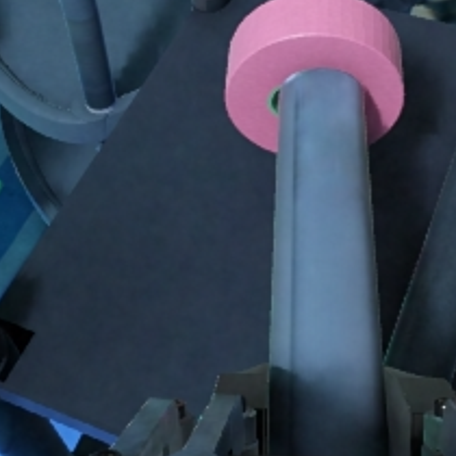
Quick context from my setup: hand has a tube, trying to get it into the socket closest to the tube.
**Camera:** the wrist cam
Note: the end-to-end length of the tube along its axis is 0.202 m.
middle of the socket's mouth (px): (313, 102)
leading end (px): (321, 92)
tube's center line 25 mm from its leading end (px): (321, 132)
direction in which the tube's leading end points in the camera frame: [0.07, -0.72, 0.69]
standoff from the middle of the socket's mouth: 4.5 mm
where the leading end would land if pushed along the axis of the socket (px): (321, 84)
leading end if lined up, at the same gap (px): (313, 110)
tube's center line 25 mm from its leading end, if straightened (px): (321, 139)
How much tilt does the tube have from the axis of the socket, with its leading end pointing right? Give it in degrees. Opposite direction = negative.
-1
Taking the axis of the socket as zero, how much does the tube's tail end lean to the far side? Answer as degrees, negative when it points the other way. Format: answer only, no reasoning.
-9
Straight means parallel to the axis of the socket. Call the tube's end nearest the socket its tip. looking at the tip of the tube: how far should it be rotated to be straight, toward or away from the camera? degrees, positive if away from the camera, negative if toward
-9°
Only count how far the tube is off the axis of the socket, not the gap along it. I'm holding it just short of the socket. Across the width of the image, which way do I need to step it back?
To the left.
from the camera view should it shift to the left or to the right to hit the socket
to the left
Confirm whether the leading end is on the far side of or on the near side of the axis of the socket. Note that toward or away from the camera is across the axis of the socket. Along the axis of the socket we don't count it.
near side
